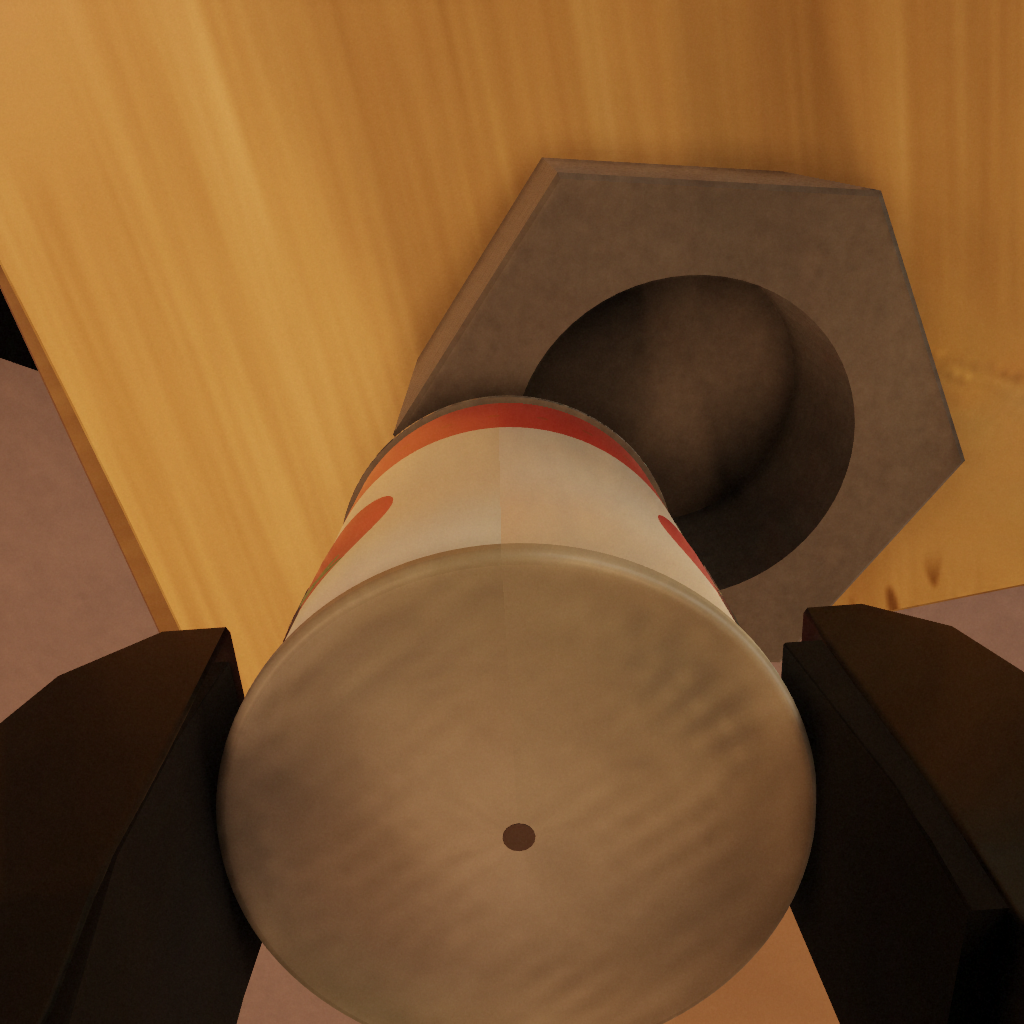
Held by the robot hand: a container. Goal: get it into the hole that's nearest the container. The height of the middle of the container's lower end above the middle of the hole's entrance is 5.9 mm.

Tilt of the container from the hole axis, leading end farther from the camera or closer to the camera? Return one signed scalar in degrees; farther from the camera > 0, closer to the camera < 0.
+6.0
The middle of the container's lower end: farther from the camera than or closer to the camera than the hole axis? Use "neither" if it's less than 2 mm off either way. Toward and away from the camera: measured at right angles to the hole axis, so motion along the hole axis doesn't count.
farther
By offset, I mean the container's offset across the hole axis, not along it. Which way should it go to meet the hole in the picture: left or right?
Right
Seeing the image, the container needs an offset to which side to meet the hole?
The right
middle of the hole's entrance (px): x=683, y=449
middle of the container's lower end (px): x=507, y=557
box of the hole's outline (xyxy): [513, 275, 854, 596]
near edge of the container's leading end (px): x=460, y=400
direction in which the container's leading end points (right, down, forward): [-0.02, -0.31, 0.95]
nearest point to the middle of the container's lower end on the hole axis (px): x=691, y=464
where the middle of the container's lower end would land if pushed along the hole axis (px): x=507, y=538
